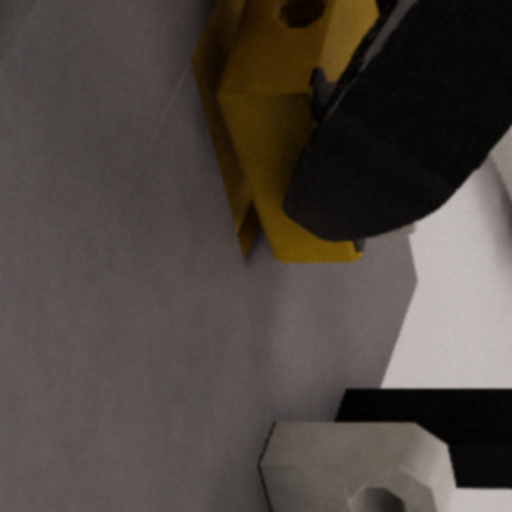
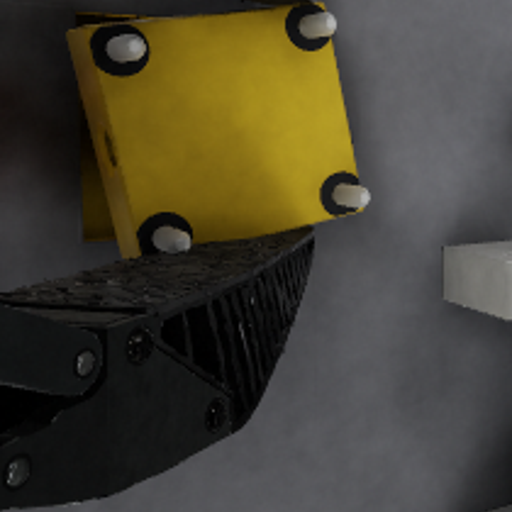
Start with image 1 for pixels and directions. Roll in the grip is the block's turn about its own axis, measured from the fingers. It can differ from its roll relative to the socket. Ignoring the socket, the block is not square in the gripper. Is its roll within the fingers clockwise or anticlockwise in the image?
Anticlockwise
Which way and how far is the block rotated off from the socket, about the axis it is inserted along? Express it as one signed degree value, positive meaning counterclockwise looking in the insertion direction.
+11°
